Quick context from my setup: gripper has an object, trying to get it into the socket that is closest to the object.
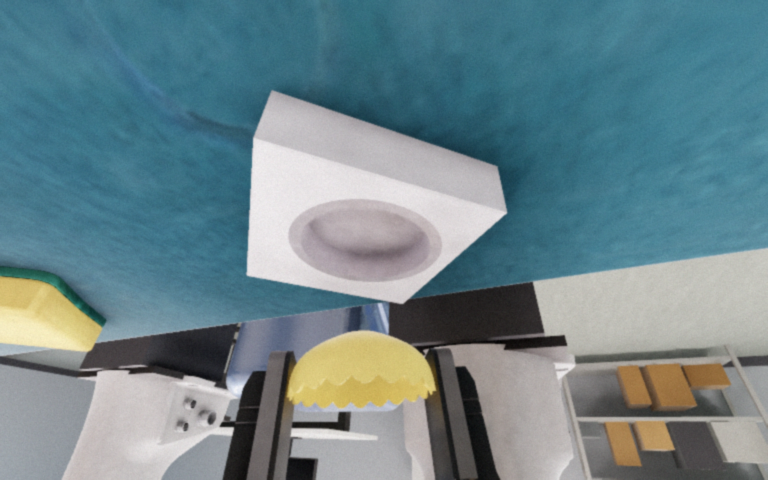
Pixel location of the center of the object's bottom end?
[360, 337]

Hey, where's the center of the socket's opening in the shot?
[365, 248]

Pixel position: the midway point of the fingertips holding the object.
[361, 372]

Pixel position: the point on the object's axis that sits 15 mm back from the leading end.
[361, 382]

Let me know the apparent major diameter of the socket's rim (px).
130 px

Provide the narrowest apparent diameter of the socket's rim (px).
69 px

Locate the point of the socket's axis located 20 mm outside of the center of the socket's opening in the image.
[361, 297]

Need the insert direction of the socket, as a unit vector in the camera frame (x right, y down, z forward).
[0.04, -0.84, 0.55]

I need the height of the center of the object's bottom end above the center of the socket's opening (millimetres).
30.5 mm

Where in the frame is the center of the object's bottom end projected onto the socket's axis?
[359, 326]

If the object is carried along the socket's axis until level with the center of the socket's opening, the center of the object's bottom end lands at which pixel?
[366, 264]

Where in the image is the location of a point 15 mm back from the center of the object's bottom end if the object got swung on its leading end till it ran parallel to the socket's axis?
[357, 382]

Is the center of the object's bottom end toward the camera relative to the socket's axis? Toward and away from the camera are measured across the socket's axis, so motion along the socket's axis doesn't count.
no

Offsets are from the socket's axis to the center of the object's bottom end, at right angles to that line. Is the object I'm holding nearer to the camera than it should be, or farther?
It's farther than it should be.

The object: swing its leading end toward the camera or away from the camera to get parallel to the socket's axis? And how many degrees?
toward, 1°
